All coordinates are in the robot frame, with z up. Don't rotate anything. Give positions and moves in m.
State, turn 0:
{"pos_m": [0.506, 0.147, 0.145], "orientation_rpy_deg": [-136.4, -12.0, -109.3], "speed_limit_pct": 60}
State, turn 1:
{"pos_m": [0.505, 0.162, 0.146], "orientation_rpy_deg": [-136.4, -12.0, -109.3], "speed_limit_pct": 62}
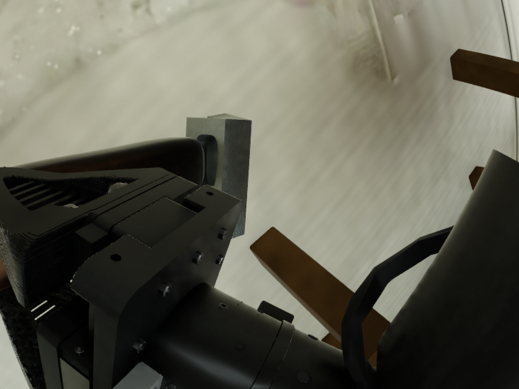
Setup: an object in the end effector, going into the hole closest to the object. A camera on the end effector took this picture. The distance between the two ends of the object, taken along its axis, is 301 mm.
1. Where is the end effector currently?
[0.505, 0.162, 0.146]
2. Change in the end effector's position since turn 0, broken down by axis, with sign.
[-0.001, 0.015, 0.001]
